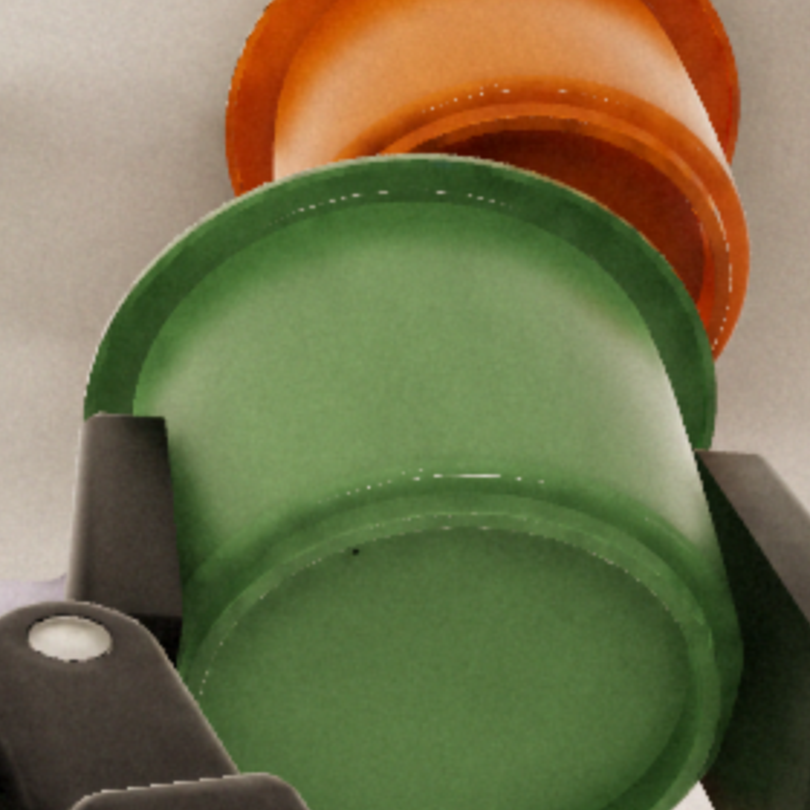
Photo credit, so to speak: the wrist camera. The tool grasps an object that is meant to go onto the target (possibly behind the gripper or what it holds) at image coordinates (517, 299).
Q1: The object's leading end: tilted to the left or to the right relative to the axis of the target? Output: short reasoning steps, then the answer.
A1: Leading end at [393, 417]
30 mm back along its center line: [435, 655]
If it were straight, that would be at [422, 651]
The difference has a component of 12.2 px to the right
At about 13.33 px/mm, that's 12.2 / 13.33 = 0.9 mm
Its rear end leans asin(0.9 / 30) = 2° that way, so its leading end points to the left
=> Left
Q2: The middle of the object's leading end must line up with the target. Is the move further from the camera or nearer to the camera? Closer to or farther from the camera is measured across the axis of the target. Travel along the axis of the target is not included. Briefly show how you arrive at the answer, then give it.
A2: Leading end at [393, 417], target at [517, 299]
Gap along the axis ≈ 5.2 mm
Pushed straight on, it lands at [389, 383]
Its miss has a component of 62.8 px further from the camera
Scale that way ≈ 9.29 px/mm
Offset = 62.8 / 9.29 = 6.8 mm
=> Nearer
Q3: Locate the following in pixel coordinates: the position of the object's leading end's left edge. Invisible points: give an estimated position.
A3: [91, 469]
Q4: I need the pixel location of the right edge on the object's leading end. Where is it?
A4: [710, 363]
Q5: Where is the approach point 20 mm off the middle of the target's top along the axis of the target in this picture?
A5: [548, 435]
